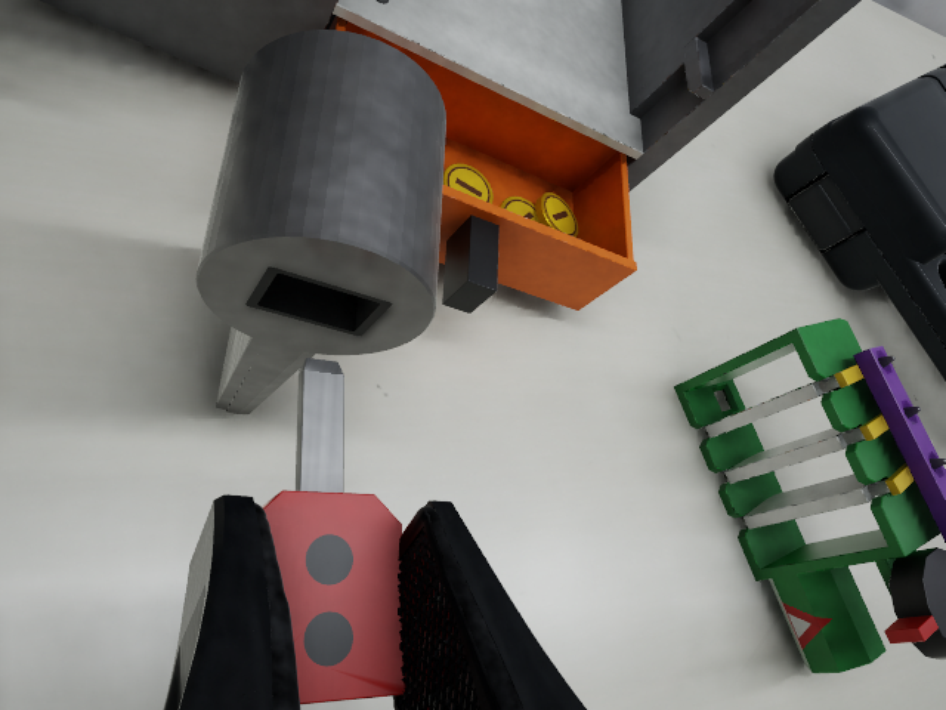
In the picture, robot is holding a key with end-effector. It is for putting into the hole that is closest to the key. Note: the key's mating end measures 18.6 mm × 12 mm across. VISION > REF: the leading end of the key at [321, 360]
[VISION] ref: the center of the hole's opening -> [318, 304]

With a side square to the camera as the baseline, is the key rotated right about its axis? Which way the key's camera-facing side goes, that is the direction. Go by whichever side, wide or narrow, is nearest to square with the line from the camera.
yes

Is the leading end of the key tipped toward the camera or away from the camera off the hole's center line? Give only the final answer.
toward

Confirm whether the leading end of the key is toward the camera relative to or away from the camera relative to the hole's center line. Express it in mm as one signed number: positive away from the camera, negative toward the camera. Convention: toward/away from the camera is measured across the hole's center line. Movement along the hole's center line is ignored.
-1

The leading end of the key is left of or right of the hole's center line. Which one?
right

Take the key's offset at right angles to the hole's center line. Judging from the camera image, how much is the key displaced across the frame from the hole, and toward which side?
2 mm toward the right

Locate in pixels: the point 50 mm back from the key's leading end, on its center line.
[317, 646]

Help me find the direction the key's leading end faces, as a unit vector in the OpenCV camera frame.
[-0.06, -0.93, 0.37]

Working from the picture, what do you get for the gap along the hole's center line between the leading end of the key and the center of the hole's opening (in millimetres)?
12 mm

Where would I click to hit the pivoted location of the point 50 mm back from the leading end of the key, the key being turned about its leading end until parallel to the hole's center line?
[284, 646]

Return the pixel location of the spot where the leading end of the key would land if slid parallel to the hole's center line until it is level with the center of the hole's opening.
[329, 304]

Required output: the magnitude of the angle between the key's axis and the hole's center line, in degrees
7°
